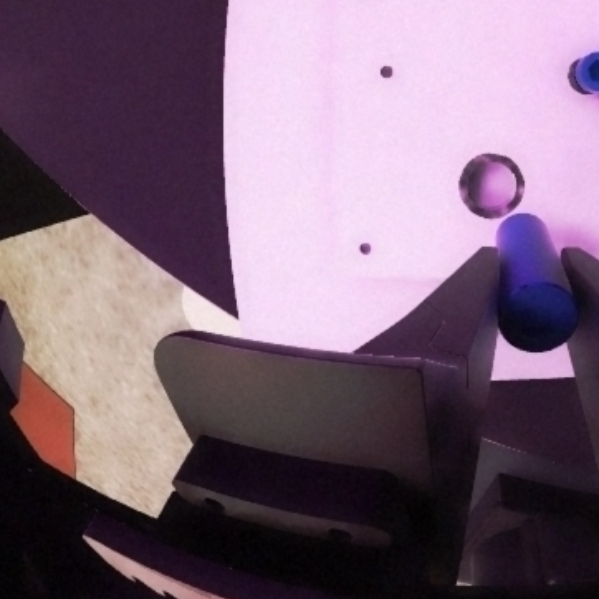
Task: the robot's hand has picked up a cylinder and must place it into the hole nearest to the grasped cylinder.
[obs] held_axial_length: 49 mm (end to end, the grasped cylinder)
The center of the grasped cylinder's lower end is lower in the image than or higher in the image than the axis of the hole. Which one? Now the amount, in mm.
Lower, 11.1 mm

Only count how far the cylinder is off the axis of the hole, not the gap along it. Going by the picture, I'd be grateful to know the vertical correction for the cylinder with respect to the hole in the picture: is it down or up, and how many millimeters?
Up, 11.1 mm

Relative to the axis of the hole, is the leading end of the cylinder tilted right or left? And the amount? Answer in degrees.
Right, 3°

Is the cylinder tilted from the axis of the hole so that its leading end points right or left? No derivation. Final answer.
Right

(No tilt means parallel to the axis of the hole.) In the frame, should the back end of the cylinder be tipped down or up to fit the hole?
up
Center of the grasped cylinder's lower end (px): (522, 238)
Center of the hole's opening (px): (491, 186)
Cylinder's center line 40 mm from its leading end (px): (534, 299)
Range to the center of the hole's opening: 15.8 cm
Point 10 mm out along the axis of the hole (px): (493, 191)
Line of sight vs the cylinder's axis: 19°

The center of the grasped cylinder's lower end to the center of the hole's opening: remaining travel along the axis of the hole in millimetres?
Unclear from nearly end-on: roughly 14 to 31 mm. A look from the side would help.
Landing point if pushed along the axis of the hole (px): (513, 218)
